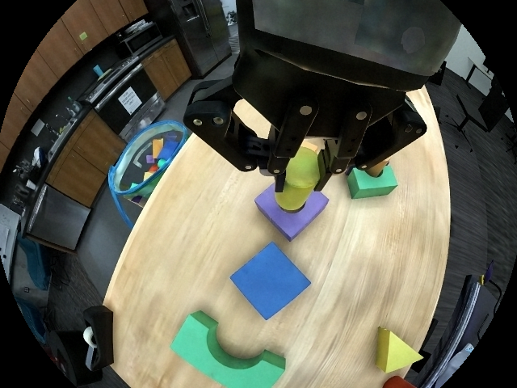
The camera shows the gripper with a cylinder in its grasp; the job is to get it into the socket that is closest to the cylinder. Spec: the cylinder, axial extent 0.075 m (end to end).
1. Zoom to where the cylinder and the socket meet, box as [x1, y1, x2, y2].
[240, 130, 360, 250]
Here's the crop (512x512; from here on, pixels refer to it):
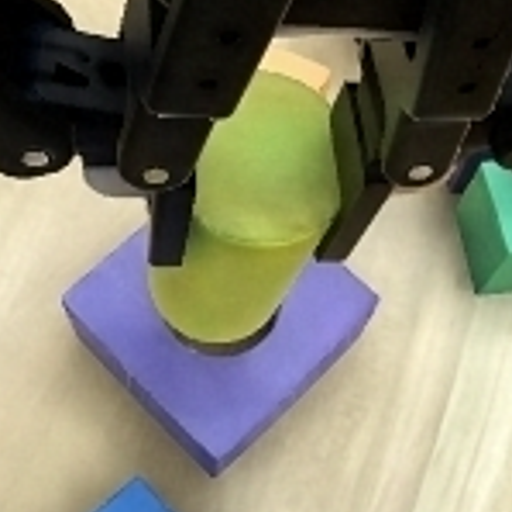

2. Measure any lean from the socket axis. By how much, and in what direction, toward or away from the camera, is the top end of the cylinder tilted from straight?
5° toward the camera

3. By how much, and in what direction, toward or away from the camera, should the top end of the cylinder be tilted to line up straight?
5° away from the camera

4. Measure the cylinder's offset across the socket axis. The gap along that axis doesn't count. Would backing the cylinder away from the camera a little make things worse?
No

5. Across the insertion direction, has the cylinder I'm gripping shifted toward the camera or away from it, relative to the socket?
It has shifted toward the camera.

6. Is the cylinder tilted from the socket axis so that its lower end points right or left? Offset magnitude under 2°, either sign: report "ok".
left

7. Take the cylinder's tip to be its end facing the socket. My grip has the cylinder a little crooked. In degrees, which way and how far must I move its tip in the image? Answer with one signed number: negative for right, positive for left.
-6°
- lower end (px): (216, 277)
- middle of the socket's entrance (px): (220, 298)
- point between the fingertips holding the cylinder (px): (244, 223)
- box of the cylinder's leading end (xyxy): [148, 214, 282, 343]
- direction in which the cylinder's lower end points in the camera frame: [0.05, 0.32, 0.95]
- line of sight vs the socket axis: 22°

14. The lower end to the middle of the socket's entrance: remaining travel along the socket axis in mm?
Can't tell exactly from this far: about 16 to 42 mm. A closer look would help.
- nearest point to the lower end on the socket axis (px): (222, 254)
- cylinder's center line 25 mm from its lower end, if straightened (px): (217, 236)
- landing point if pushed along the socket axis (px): (214, 318)
